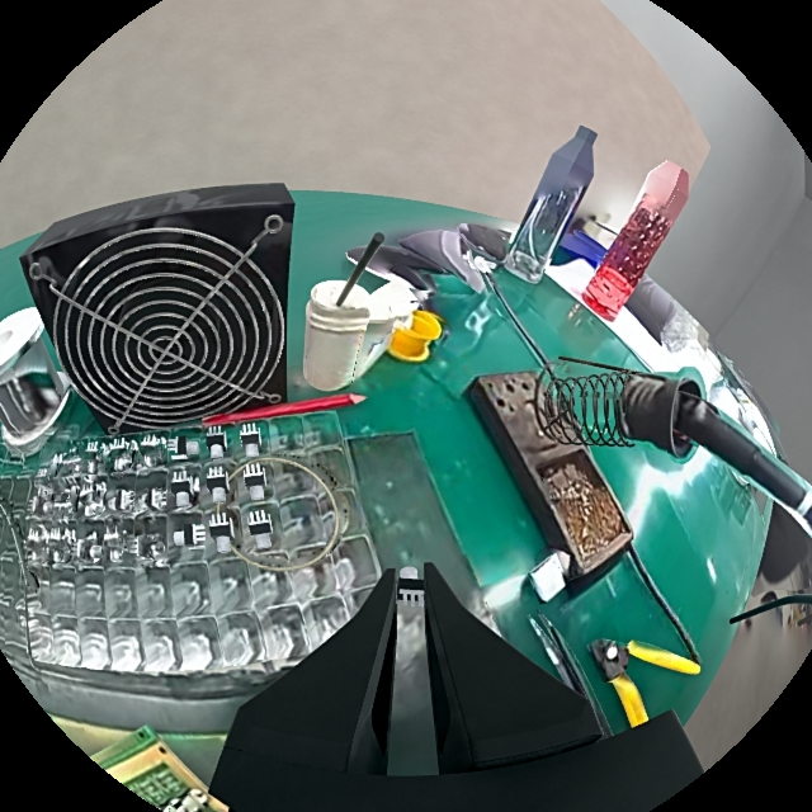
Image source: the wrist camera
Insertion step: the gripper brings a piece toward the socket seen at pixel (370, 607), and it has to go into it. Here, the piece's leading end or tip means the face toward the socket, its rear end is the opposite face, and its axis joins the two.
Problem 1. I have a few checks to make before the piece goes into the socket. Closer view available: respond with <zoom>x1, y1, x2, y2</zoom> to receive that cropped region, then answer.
<zoom>350, 530, 490, 670</zoom>
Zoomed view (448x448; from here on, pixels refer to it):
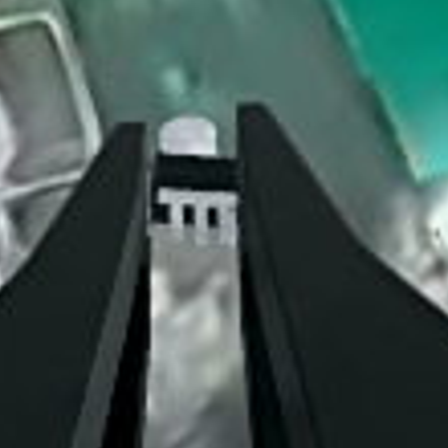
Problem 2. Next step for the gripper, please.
Swing the piece's rear end 16.0° down in the image, pivoting on its leading end. Move the piece 9.2 mm left and 3.1 mm down in the image. Then guide it straight in.
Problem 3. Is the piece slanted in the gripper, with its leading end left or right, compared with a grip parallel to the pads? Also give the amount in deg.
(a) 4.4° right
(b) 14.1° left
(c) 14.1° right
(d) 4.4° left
b
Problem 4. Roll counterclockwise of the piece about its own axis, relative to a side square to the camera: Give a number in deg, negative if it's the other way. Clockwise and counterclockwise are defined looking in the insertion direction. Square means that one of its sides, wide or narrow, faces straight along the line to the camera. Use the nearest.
27.6
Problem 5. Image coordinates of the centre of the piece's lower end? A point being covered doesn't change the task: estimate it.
(180, 207)
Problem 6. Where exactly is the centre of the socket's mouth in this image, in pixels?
(64, 247)
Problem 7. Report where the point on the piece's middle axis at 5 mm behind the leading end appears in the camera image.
(190, 190)
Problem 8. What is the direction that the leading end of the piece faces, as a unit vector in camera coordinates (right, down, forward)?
[-0.22, 0.82, 0.53]
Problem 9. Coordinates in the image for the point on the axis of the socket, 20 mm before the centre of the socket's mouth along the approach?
(90, 234)
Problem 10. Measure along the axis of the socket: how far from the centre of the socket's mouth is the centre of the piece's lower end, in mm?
Hard to tell from nearly end-on: probably 23 to 39 mm. A look from the side would help.
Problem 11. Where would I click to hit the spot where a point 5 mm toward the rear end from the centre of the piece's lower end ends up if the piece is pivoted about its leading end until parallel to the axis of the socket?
(192, 201)
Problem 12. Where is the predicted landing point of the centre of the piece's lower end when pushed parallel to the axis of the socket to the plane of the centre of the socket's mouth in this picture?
(131, 229)
